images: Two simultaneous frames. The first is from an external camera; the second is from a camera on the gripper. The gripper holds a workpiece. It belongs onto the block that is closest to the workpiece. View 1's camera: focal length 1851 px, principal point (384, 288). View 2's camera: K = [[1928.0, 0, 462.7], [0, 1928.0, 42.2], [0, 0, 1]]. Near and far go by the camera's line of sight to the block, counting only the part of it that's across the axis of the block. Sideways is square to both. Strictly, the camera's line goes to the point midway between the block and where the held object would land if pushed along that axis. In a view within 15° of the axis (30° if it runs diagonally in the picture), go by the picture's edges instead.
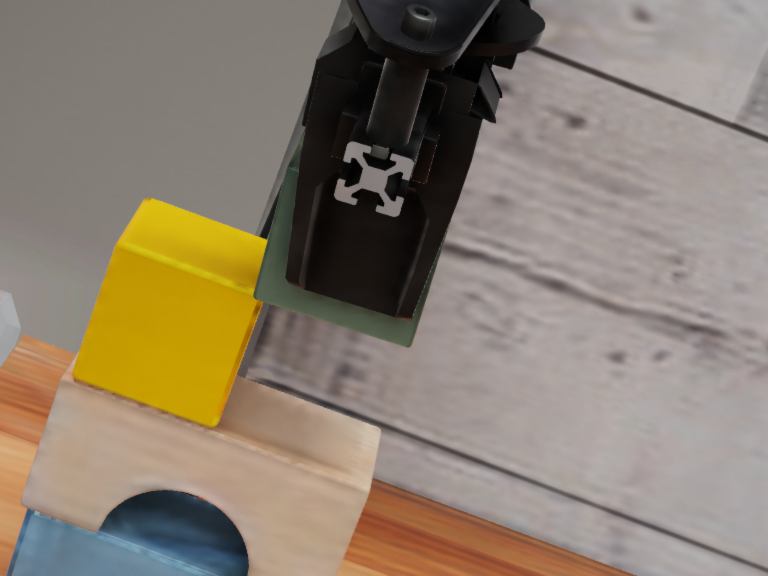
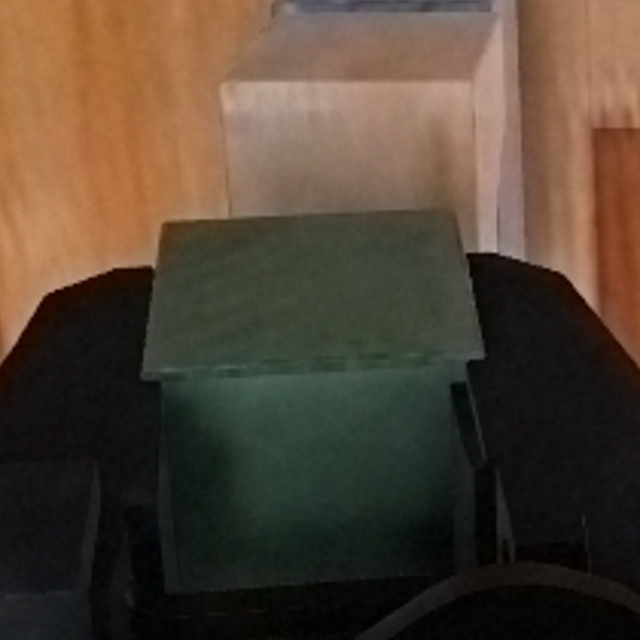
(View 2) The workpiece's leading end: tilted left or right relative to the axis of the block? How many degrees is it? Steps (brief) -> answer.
Leading end at (315, 348)
20 mm back along its center line: (319, 460)
If it were straight, that would be at (268, 446)
The difference has a component of 52.1 px right
At about 11.26 px/mm, that's 52.1 / 11.26 = 4.6 mm
Its tail end leans asin(4.6 / 20) = 13° that way, so its leading end points left
Final answer: left, 13°
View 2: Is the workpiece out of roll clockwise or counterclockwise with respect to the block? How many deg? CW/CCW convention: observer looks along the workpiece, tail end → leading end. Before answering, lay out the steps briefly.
Across its leading end, its midline runs from (170, 356) to (458, 341)
Matched to the block, that would run from (171, 361) to (458, 336)
So it's rolled about 2° clockwise
Final answer: clockwise, 2°
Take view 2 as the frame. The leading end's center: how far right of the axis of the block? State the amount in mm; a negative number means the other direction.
3.2
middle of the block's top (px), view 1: (301, 428)
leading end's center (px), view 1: (346, 285)
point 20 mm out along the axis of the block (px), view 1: (336, 338)
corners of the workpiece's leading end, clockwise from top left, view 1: (286, 225), (434, 272), (410, 350), (251, 299)
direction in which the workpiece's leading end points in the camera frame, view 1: [-0.25, 0.81, 0.53]
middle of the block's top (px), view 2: (351, 212)
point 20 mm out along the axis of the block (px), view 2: (314, 282)
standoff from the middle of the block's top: 31.4 mm
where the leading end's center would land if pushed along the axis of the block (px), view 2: (373, 230)
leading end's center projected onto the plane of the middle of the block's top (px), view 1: (289, 430)
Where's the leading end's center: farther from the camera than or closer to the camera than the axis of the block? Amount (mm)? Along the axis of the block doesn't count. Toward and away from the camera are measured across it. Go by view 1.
closer, 2.5 mm
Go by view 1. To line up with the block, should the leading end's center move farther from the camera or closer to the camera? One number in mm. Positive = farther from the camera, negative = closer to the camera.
2.5
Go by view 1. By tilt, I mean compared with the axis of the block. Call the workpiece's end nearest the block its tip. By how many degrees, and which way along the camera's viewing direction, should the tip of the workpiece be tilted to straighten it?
13° toward the camera
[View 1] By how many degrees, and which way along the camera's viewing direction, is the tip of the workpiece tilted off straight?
13° away from the camera
